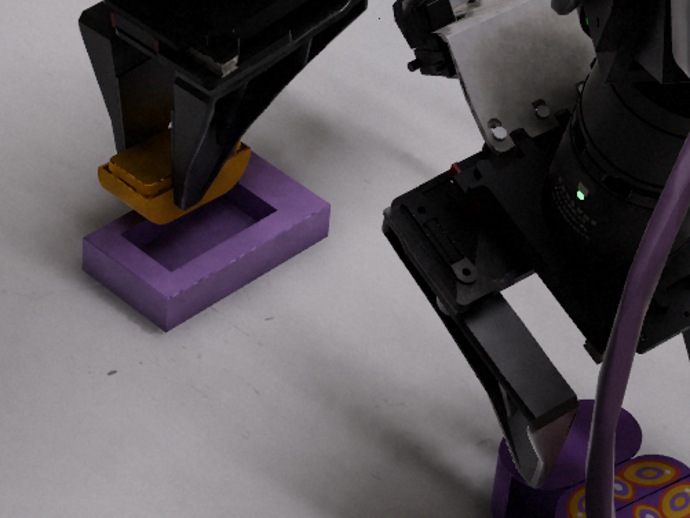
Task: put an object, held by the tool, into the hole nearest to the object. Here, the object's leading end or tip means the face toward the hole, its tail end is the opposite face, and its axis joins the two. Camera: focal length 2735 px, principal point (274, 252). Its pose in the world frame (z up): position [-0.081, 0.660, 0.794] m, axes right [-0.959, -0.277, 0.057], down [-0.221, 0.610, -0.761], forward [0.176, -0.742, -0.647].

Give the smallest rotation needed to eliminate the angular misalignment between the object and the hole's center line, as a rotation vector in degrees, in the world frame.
[-3, 1, 0]

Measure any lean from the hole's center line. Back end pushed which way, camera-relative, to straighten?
Toward the camera.

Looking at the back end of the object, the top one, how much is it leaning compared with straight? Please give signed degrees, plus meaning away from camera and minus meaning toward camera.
+2°

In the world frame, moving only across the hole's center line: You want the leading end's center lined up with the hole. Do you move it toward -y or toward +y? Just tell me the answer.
+y

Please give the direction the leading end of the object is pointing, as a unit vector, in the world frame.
[0.02, 0.05, -1.00]

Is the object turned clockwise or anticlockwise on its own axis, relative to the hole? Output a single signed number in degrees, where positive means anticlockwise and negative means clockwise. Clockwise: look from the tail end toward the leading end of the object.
0

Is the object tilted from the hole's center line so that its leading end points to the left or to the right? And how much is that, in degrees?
left, 2°

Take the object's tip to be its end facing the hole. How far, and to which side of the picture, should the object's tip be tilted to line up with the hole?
2° to the right

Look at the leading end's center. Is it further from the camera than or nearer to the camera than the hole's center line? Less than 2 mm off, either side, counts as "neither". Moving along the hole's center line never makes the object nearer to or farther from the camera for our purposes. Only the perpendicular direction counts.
further

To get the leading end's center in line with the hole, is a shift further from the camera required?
no

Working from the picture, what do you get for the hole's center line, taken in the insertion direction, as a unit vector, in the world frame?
[0.00, 0.00, -1.00]

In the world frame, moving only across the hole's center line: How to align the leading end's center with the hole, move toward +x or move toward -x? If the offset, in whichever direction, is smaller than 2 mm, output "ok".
-x

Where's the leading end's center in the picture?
(172, 191)

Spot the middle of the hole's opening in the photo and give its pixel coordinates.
(199, 222)

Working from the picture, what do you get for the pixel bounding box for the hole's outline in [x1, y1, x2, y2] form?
[119, 174, 277, 272]

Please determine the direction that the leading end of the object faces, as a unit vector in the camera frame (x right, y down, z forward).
[-0.09, 0.79, 0.61]

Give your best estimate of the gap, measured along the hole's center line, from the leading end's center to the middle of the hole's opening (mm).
1 mm

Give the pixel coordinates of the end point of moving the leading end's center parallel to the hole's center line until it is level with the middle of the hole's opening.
(172, 193)

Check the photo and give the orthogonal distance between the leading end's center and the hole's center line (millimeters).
23 mm

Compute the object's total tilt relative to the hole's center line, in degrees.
3°
